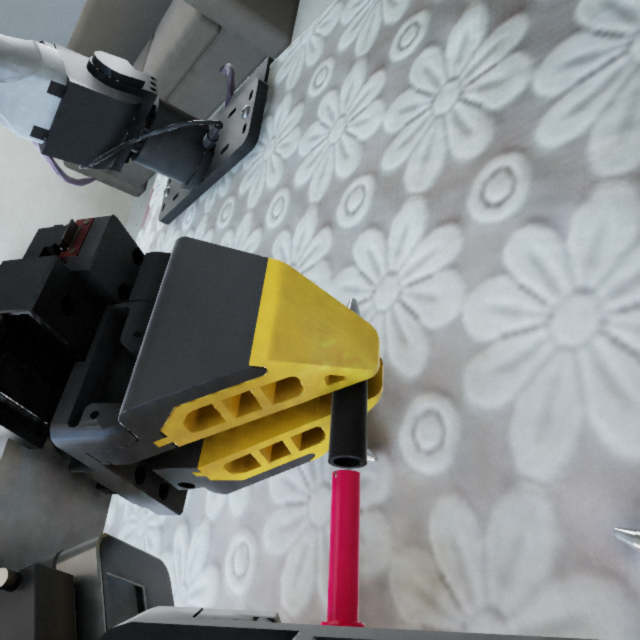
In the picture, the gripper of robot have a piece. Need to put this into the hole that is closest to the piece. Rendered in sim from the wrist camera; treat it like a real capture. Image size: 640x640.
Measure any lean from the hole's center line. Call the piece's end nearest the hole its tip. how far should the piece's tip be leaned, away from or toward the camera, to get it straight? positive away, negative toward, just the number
+7°
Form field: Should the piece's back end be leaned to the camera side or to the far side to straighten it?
The back end should be leaned 7° to the camera side.
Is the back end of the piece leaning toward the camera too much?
No
